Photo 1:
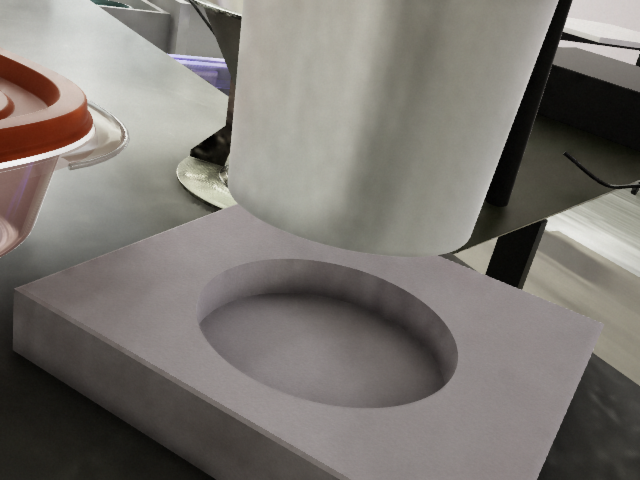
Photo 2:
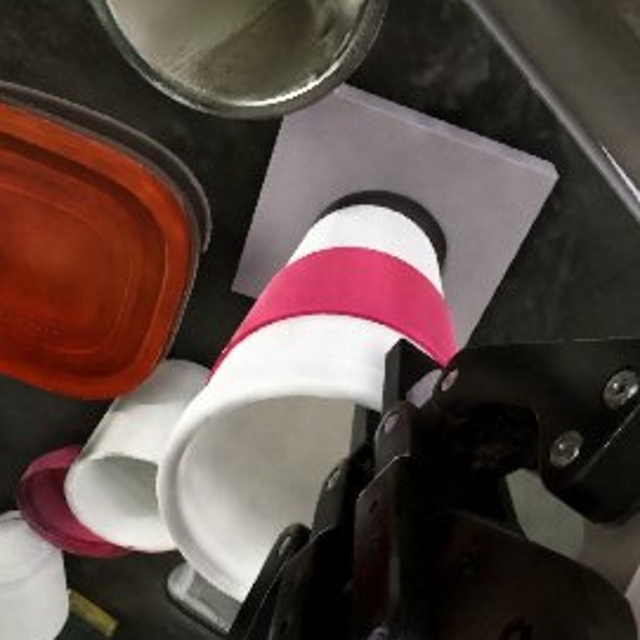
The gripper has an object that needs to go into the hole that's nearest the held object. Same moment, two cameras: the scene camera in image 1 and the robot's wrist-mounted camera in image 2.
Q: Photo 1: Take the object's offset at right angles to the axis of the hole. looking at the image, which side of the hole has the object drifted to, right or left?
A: left
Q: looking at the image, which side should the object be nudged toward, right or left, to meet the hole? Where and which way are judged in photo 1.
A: right
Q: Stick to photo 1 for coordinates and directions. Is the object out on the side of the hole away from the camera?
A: Yes
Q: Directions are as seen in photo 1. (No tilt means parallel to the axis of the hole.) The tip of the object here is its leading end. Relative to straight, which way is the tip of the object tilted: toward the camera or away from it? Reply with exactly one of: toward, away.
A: toward
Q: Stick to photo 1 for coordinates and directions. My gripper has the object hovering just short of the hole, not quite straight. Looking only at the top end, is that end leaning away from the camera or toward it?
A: Away from the camera.
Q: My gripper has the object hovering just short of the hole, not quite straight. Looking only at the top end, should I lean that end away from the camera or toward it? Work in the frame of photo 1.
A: Toward the camera.
